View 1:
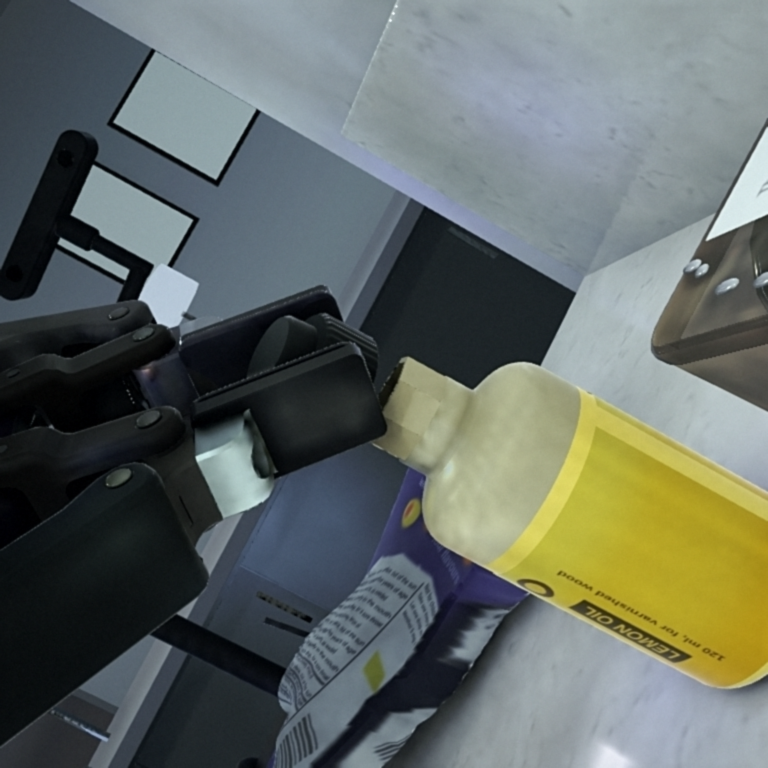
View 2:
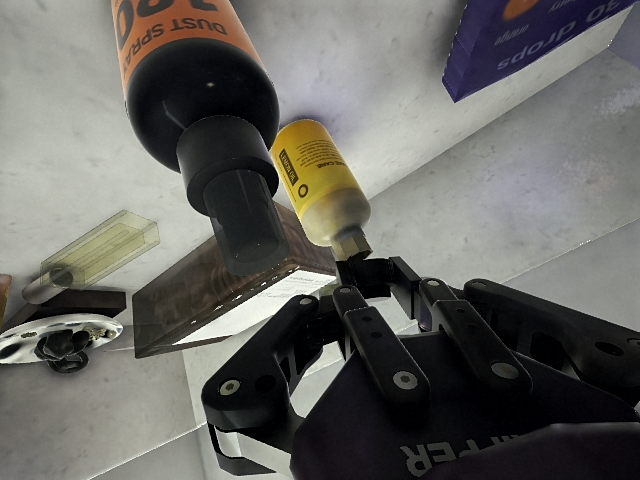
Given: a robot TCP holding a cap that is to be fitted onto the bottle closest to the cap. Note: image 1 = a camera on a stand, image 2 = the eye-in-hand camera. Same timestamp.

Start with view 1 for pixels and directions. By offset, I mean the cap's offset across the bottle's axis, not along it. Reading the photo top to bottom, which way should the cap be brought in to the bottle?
Toward the top
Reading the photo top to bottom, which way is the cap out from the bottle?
Toward the bottom
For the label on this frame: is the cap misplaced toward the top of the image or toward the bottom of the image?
Bottom
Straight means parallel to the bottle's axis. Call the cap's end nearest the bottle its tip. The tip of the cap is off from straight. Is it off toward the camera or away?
away
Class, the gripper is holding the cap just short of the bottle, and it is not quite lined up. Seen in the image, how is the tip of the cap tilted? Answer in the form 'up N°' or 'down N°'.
up 2°
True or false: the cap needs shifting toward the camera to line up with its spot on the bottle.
True
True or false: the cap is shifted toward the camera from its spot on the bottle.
False
